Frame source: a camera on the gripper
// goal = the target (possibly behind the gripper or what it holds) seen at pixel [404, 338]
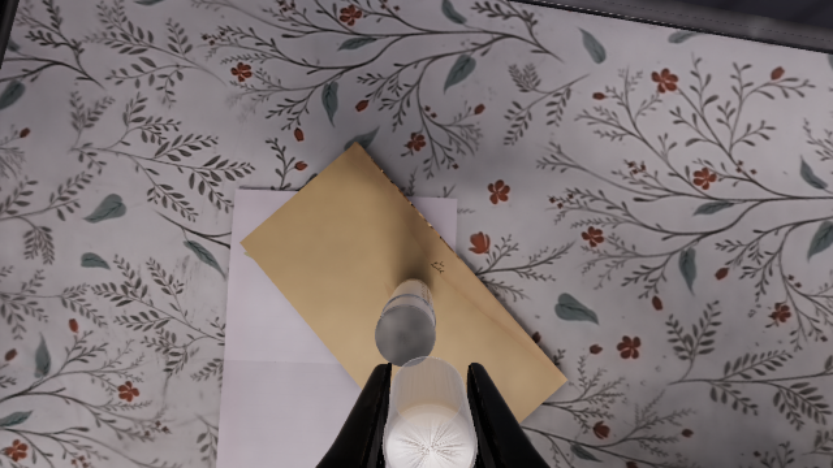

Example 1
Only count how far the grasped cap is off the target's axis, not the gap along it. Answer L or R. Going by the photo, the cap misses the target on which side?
R
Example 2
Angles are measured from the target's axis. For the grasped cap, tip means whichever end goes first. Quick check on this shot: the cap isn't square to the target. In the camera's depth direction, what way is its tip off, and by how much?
Toward the camera, 4.9°
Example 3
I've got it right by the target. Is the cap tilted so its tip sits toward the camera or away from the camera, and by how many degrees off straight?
Tip toward the camera, 4.9°
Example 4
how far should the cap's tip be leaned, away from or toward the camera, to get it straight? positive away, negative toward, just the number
+4.9°
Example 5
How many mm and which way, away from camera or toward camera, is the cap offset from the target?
16.3 mm away from the camera.
